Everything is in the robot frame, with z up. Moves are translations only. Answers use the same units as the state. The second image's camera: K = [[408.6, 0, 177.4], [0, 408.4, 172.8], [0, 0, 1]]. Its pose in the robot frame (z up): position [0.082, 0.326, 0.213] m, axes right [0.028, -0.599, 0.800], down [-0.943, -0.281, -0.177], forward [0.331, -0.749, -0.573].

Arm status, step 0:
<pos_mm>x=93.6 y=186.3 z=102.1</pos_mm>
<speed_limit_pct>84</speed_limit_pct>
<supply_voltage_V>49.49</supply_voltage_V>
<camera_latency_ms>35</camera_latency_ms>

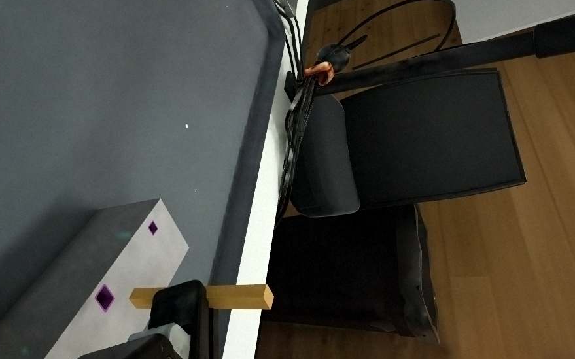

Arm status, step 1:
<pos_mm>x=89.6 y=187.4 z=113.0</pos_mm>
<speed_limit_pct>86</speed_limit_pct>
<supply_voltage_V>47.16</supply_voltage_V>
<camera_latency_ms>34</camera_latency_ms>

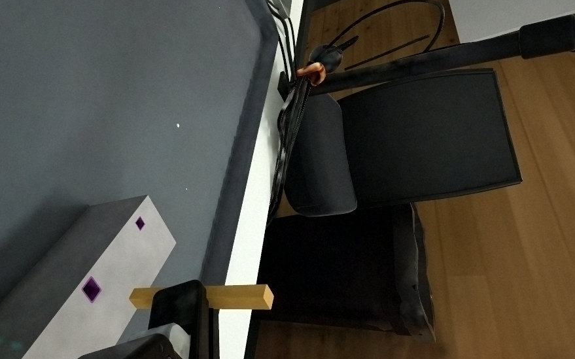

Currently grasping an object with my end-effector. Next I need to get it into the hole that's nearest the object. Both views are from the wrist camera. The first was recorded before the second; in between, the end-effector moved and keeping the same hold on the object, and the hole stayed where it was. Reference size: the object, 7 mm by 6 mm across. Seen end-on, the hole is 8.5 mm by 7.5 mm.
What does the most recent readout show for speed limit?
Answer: 86%
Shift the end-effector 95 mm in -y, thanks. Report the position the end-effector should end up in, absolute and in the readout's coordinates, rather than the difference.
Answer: x=89.6 y=92.4 z=113.0
